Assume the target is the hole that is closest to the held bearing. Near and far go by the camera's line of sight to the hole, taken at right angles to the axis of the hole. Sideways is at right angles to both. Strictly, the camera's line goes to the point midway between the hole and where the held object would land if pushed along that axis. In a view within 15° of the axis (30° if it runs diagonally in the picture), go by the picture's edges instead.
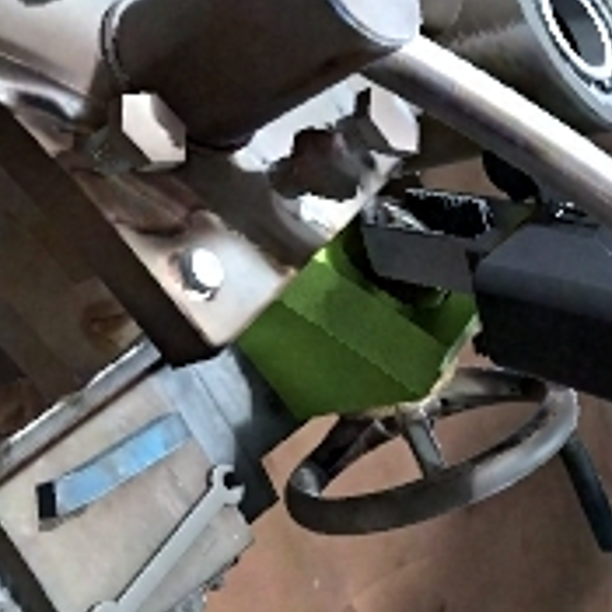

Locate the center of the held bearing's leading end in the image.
[391, 267]
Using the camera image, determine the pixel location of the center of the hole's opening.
[395, 260]
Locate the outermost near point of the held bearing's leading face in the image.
[380, 292]
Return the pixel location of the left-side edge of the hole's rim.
[339, 228]
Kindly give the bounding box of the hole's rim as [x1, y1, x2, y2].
[338, 219, 451, 303]
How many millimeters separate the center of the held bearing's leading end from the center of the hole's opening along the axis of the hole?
2.8 mm
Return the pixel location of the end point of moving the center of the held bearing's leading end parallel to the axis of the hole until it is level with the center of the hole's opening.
[389, 271]
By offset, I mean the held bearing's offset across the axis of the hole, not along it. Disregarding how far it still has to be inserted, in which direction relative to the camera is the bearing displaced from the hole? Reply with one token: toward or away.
toward
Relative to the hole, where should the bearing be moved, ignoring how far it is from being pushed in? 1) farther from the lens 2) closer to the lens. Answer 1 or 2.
1
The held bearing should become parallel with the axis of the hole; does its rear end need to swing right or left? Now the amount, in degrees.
4° left
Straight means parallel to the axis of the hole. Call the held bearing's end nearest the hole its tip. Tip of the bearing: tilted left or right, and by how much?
Left by 4°
